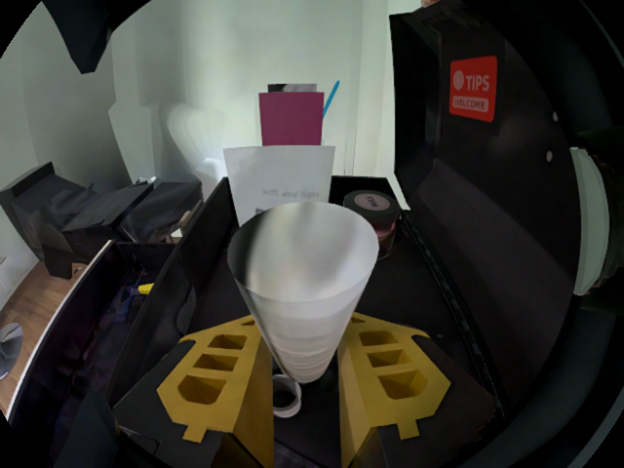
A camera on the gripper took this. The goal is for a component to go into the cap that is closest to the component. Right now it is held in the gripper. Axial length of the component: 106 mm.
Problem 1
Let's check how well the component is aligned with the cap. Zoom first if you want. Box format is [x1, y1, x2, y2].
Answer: [220, 260, 380, 420]
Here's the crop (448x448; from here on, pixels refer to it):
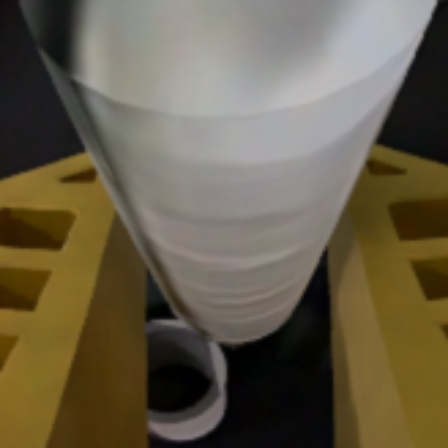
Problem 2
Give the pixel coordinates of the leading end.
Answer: (231, 308)
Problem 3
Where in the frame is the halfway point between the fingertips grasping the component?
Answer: (234, 163)
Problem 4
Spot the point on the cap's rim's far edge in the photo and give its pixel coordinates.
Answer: (162, 330)
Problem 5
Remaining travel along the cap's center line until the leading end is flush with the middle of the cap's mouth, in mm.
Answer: 5.0 mm
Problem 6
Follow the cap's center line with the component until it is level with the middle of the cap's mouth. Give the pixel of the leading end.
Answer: (232, 317)
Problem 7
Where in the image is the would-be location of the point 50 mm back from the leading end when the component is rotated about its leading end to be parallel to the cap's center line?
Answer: (228, 176)
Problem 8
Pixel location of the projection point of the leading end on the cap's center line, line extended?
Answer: (165, 363)
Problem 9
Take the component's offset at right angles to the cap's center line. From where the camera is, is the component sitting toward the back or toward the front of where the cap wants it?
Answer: back
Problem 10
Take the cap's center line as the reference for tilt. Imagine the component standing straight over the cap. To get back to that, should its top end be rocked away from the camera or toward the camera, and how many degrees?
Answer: Away from the camera, 9 degrees.
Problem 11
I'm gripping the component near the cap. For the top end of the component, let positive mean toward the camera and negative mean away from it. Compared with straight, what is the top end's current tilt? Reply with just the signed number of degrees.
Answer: 9
